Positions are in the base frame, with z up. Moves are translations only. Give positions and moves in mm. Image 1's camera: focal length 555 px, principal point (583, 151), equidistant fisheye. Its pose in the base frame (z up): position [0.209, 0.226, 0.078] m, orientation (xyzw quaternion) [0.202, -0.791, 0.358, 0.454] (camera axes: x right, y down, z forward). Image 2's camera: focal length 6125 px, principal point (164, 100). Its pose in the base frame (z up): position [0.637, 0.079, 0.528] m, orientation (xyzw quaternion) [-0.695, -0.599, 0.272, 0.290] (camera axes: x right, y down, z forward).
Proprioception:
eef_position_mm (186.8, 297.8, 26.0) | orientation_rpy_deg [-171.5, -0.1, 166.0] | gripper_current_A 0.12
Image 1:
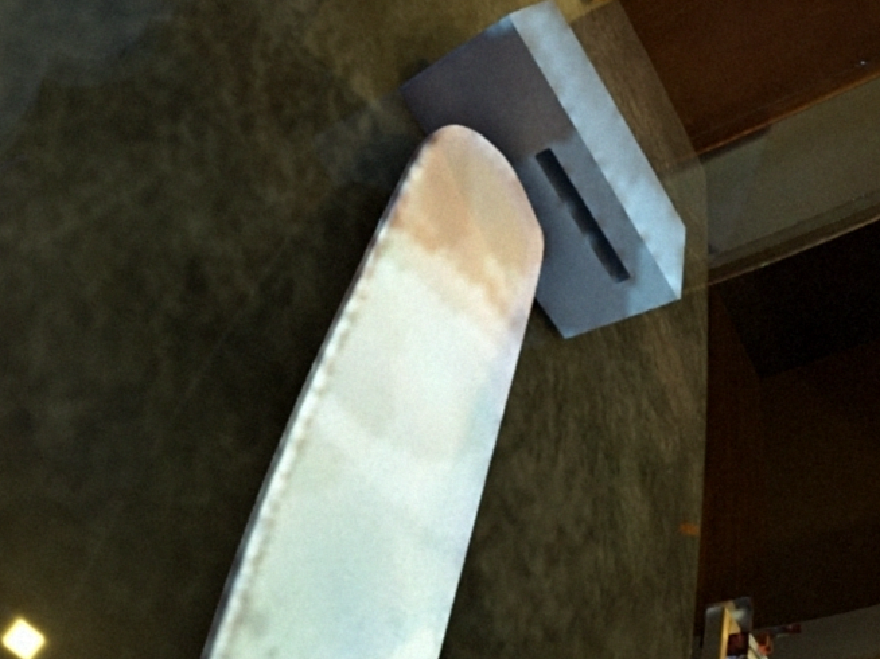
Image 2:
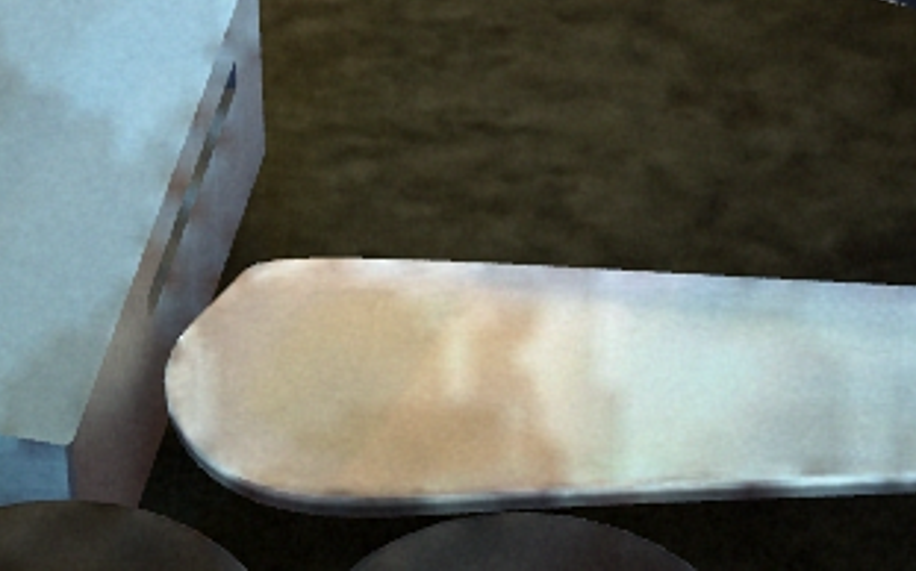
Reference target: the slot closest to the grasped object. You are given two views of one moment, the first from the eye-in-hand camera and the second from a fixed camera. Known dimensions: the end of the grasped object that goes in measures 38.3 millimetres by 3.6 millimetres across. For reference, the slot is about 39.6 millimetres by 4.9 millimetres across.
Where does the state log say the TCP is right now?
(186.8, 297.8, 26.0)
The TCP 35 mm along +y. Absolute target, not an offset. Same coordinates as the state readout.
(186.8, 332.8, 26.0)
